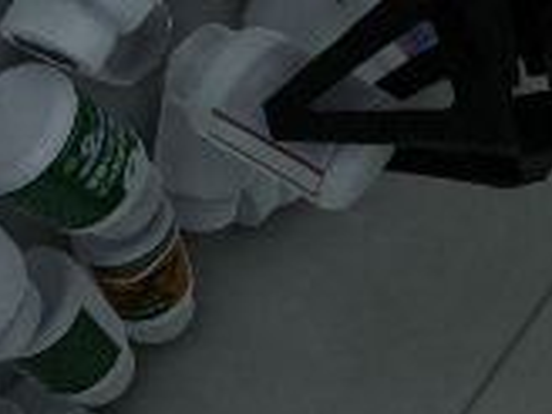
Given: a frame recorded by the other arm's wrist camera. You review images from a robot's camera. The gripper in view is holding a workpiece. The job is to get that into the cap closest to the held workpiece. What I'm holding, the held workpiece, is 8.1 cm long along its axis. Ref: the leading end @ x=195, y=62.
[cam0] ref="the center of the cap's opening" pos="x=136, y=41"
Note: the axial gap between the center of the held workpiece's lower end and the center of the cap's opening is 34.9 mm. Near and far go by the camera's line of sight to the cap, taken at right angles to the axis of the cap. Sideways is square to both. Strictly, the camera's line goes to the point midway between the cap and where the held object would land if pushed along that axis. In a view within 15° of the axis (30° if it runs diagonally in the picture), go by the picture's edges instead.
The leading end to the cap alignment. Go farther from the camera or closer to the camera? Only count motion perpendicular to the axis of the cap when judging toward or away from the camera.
farther

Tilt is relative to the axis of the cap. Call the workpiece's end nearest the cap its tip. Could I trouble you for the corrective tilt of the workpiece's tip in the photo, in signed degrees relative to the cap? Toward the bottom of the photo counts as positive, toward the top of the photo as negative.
+7°

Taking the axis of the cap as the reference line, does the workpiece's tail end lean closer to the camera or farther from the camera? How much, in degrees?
6° farther

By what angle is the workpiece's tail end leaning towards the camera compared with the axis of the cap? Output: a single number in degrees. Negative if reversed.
-6

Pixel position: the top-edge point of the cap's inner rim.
x=155, y=1

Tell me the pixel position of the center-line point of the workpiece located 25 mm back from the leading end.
x=246, y=88

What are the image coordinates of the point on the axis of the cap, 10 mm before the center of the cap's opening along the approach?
x=155, y=47

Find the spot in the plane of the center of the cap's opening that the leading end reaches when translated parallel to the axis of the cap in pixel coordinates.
x=128, y=41
